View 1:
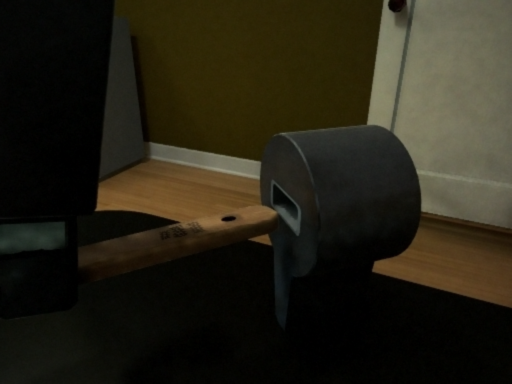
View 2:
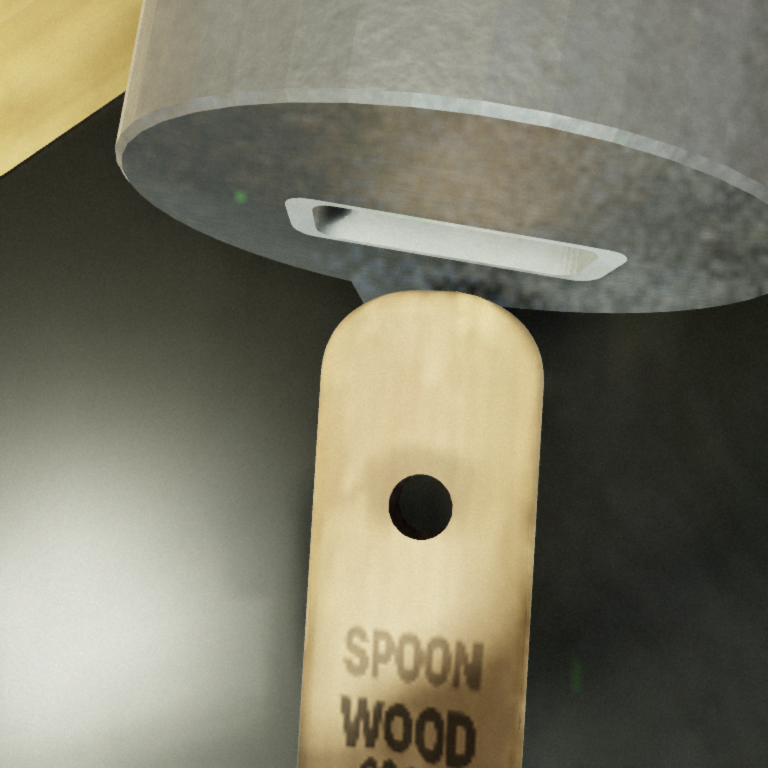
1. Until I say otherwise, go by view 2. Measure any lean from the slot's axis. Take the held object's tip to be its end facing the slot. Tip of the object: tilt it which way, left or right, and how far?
6° to the right
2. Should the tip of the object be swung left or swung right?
It should be swung right.
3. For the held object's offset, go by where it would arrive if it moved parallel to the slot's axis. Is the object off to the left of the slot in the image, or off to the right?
It's off to the left.
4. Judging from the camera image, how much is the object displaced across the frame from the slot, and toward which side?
0.6 mm toward the left
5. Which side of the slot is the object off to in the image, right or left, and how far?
Left, 0.6 mm
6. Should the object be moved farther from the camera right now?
No
